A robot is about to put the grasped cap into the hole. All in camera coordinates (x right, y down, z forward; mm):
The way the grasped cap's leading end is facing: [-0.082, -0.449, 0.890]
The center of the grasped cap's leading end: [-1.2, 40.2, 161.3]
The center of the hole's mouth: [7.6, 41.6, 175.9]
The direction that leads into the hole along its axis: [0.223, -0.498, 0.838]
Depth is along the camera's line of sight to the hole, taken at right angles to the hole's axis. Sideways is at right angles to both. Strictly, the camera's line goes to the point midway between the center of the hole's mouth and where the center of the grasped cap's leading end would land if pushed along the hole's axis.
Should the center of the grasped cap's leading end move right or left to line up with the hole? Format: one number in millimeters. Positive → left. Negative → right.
-7.6
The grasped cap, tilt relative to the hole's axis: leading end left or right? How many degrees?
16 degrees left
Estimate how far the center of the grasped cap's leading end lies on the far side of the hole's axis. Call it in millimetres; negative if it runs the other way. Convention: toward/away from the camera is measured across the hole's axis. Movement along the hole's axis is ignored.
-7.2
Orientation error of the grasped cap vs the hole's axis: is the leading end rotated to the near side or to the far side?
far side
